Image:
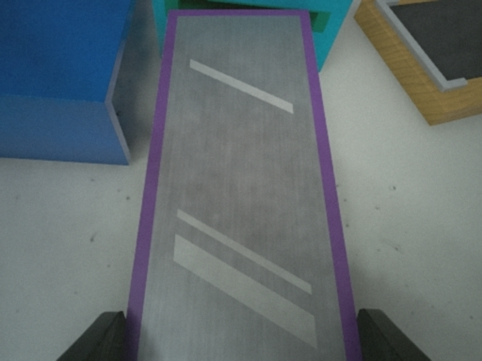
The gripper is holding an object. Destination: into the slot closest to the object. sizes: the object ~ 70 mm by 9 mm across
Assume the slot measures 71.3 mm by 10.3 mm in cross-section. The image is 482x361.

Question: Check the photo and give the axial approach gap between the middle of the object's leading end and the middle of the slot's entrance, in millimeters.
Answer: 2 mm
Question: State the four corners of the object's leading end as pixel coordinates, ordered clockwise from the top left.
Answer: [168, 9], [308, 8], [305, 24], [172, 25]
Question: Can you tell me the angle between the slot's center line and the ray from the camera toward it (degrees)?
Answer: 35 deg
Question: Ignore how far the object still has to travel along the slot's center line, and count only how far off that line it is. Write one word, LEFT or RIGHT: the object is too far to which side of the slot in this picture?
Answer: LEFT
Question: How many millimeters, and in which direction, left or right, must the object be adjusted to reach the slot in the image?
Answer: 5 mm, right
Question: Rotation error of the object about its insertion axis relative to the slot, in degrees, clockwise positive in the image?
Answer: -7
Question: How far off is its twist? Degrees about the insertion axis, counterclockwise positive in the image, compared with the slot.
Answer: +7
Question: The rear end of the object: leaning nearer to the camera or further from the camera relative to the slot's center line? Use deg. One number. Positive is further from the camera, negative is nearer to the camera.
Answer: 1
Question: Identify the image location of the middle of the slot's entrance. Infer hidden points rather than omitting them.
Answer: [248, 14]
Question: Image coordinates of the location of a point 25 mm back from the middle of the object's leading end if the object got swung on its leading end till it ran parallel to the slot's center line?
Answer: [238, 51]
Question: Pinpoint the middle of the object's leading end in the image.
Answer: [238, 17]
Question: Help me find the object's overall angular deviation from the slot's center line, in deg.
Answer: 1 deg
